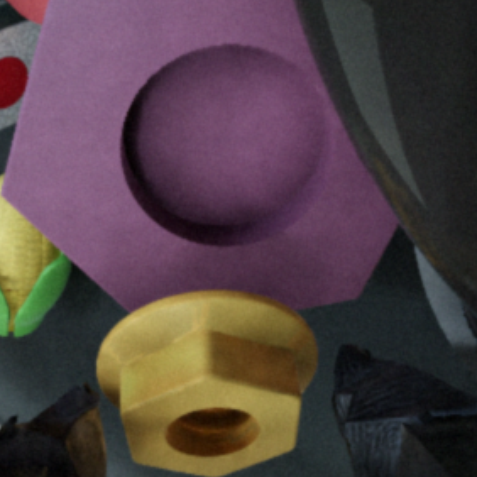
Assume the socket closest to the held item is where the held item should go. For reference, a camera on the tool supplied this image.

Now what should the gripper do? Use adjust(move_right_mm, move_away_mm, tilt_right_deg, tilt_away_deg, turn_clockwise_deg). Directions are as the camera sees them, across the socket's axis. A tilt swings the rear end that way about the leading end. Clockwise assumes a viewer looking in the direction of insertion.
adjust(8.1, -25.4, 0, -12, 0)
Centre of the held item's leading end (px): (207, 364)
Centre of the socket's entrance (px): (229, 151)
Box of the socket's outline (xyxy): [120, 44, 334, 246]
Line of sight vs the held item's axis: 53°
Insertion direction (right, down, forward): [0.06, -0.44, 0.89]
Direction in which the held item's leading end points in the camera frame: [0.03, -0.61, 0.79]
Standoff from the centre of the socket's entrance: 22.5 mm
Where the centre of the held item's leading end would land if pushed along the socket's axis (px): (201, 284)
